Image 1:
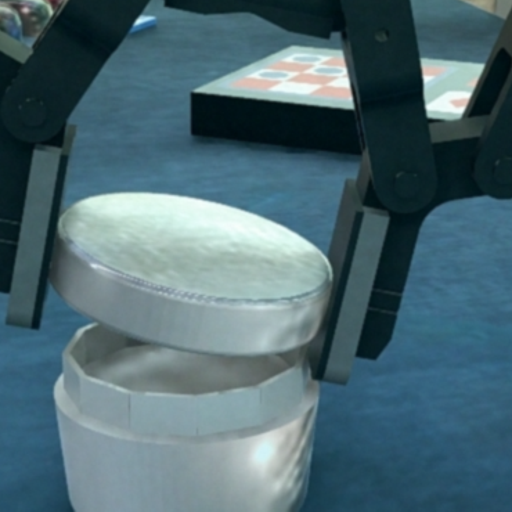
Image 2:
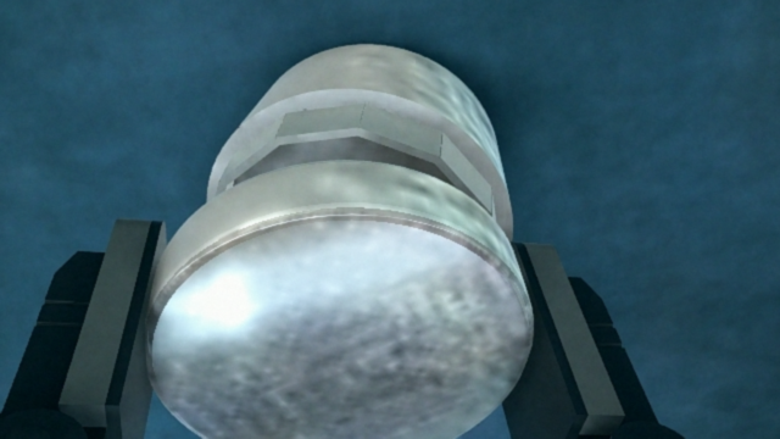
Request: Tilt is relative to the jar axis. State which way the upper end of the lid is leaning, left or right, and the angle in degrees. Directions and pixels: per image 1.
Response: Right, 12 degrees
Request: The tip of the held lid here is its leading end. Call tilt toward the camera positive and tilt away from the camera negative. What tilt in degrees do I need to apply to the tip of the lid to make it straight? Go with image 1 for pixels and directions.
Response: +2°
